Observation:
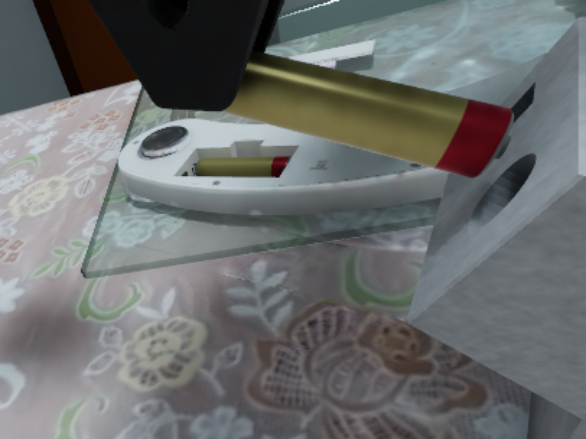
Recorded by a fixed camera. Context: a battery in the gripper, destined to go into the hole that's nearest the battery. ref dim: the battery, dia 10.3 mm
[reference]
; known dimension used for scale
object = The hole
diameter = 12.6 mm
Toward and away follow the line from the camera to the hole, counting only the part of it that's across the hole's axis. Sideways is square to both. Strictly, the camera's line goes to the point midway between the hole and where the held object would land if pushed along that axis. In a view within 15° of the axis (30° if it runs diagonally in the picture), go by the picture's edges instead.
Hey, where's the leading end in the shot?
(504, 147)
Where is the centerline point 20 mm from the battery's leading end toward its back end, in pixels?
(370, 114)
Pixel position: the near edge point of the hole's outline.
(510, 200)
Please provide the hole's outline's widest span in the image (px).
100
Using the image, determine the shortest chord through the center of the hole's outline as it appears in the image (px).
25
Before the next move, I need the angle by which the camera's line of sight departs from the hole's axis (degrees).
74
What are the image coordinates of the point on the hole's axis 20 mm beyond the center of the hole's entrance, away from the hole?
(379, 133)
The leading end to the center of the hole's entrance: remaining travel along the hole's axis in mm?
3.1 mm
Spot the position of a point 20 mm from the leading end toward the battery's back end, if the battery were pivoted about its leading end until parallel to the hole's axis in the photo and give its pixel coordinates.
(383, 89)
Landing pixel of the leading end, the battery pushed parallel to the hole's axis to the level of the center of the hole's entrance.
(523, 157)
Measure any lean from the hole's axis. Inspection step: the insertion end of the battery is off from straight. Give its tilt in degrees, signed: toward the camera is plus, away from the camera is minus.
3°
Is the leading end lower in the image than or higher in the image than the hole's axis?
higher
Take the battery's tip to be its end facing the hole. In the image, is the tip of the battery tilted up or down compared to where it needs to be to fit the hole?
up
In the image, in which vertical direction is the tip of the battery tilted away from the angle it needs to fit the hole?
Up
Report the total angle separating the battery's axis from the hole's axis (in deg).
12
